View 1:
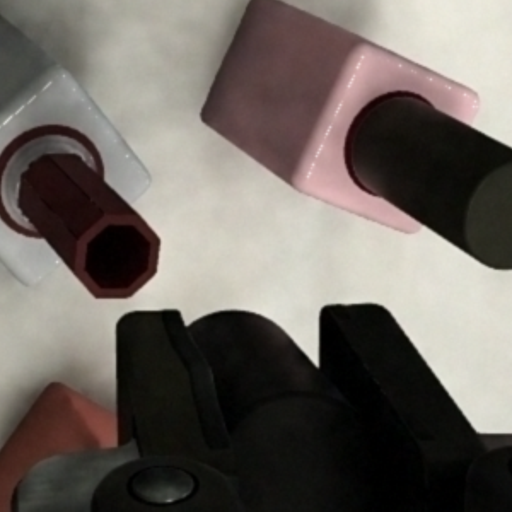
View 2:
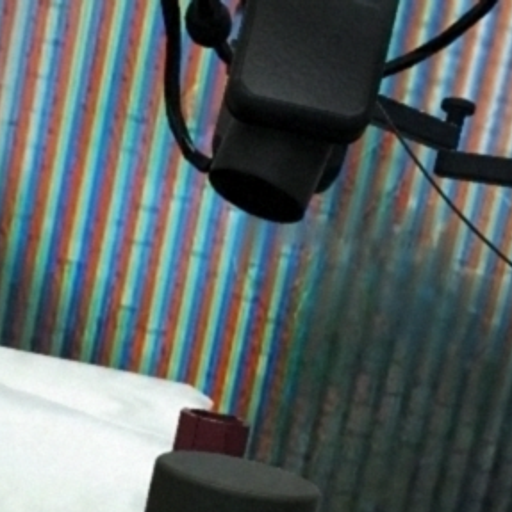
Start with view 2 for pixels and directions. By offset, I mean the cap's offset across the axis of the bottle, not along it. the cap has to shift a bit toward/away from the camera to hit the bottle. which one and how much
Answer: away, 1 mm

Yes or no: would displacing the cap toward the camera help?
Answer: No

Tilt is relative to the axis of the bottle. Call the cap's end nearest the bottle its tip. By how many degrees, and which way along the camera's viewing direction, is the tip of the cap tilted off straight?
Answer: 14° toward the camera

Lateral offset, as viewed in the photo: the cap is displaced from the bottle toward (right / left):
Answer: Left

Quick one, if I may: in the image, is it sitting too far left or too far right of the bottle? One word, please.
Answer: left

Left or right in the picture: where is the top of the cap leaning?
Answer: Right

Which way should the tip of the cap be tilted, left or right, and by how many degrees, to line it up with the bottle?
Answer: Right, 10 degrees
